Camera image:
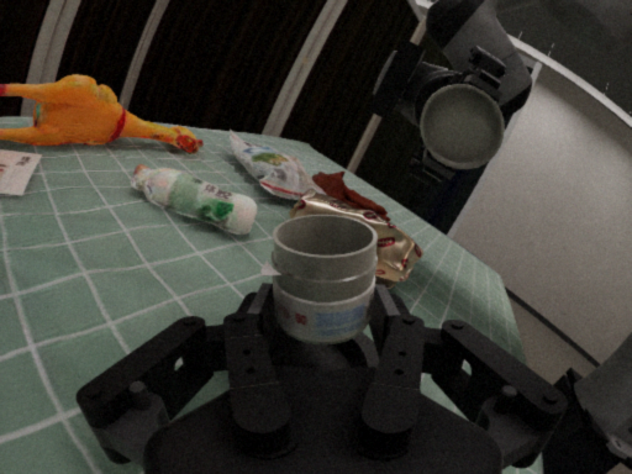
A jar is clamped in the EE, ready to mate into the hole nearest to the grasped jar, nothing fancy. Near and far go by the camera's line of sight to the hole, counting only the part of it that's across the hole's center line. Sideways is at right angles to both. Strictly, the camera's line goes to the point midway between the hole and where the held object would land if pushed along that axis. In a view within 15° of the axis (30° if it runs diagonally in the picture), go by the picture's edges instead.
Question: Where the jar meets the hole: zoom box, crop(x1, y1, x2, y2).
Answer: crop(180, 184, 470, 474)
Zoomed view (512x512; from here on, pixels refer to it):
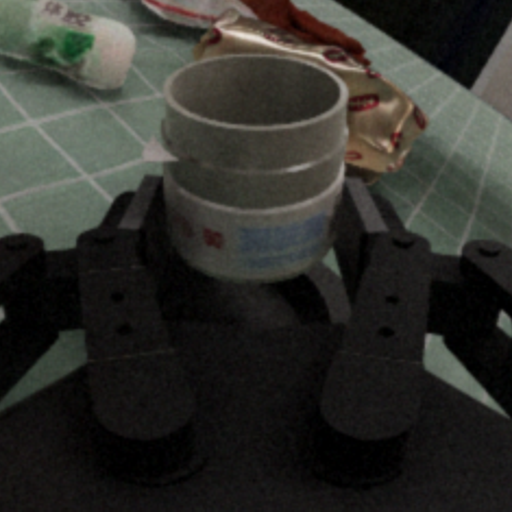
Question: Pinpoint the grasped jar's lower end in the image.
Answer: (251, 231)
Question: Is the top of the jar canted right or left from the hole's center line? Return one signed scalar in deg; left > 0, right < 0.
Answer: 23
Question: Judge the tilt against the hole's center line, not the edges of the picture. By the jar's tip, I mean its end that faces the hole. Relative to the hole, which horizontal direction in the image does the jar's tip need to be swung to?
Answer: Left
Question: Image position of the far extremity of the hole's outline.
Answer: (286, 258)
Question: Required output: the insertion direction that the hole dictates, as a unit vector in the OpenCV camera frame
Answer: [-0.44, 0.81, 0.38]
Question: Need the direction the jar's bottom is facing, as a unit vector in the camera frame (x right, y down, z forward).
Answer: [-0.01, 0.91, 0.41]
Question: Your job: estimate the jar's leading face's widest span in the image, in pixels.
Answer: 161 px
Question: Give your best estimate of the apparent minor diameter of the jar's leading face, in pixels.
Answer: 100 px
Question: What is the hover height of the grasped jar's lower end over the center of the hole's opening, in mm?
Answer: 22 mm
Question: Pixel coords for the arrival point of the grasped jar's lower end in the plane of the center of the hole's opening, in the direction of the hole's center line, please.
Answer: (219, 279)
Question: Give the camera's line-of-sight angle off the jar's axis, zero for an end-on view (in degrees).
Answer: 51°
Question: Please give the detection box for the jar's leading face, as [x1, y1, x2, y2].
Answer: [171, 186, 331, 287]
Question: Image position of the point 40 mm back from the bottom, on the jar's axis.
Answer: (255, 107)
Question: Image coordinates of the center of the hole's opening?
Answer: (262, 296)
